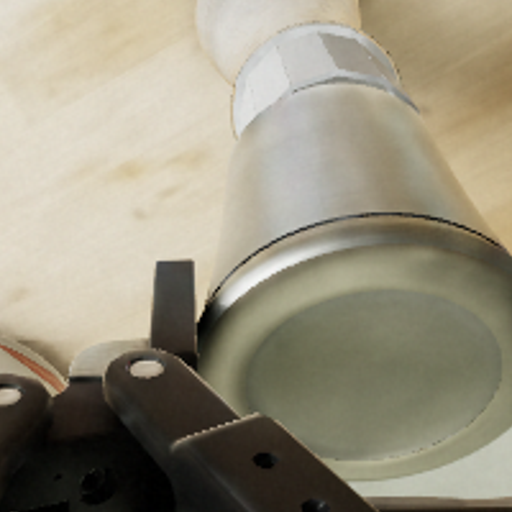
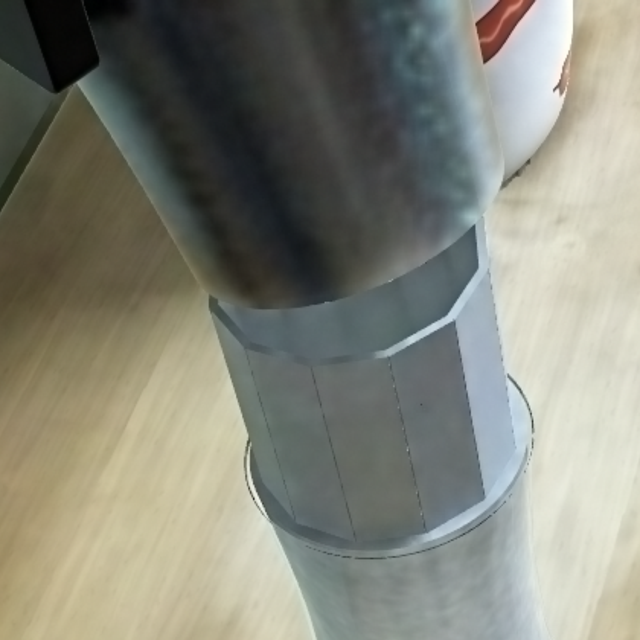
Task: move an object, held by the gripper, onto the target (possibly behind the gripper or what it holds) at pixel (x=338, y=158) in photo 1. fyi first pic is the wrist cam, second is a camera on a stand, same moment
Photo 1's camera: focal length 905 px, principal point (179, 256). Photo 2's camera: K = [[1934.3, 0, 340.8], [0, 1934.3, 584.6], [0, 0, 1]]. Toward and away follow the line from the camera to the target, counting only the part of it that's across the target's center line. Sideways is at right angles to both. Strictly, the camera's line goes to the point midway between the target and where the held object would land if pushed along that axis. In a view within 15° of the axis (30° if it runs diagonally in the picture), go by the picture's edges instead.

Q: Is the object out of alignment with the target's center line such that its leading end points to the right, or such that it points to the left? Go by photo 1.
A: right
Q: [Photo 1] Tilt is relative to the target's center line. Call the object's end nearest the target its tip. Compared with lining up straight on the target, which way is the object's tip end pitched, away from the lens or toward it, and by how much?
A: Toward the lens, 13.1°
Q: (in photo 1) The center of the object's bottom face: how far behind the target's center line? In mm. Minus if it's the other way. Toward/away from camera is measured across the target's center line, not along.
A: +0.1
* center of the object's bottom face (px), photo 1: (330, 174)
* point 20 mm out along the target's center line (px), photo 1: (352, 189)
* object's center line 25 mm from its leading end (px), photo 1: (344, 244)
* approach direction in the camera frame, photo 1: [0.01, -0.44, 0.90]
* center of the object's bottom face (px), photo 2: (345, 210)
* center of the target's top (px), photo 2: (346, 262)
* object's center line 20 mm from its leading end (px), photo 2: (298, 89)
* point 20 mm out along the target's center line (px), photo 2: (322, 155)
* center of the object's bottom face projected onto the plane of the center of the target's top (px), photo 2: (353, 247)
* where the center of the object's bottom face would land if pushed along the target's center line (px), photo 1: (326, 163)
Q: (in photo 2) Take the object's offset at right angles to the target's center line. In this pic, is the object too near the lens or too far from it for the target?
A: Too far
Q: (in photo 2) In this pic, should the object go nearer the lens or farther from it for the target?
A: Nearer
